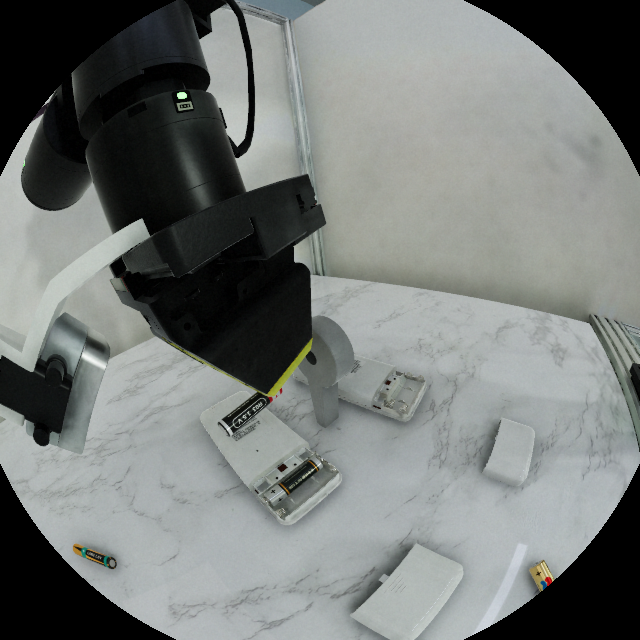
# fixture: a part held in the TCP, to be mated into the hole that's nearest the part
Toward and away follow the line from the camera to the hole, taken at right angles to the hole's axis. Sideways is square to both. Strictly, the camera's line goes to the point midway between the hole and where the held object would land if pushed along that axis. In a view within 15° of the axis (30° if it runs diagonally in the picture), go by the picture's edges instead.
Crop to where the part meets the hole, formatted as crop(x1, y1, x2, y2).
crop(220, 310, 360, 450)
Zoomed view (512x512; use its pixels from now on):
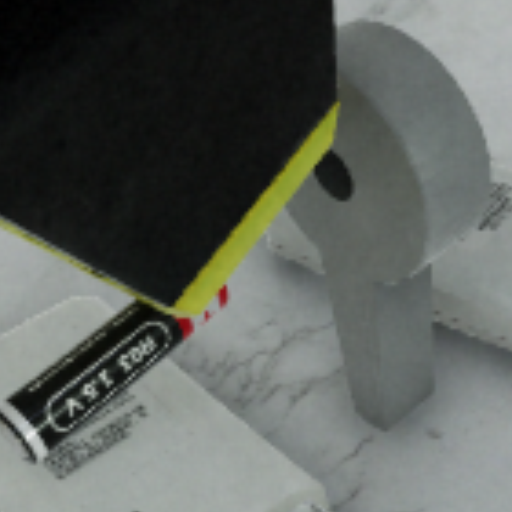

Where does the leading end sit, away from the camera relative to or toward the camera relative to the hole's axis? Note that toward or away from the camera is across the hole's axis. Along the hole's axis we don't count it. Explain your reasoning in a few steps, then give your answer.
Leading end at (212, 277), hole at (331, 174)
Gap along the axis ≈ 28.4 mm
Pushed straight in, it lands at (334, 200)
Its miss has a component of 11.6 px away from the camera
Scale that way ≈ 2.78 px/mm
Offset = 11.6 / 2.78 = 4.2 mm
Final answer: Away

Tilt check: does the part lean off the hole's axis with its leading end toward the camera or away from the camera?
Away
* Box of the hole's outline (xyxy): [311, 146, 353, 200]
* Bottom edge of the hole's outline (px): (348, 200)
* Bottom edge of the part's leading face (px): (230, 300)
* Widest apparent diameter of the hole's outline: 61 px
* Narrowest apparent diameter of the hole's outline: 31 px
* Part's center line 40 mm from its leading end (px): (33, 421)
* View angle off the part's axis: 62 deg
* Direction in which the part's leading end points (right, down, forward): [0.58, -0.40, 0.71]
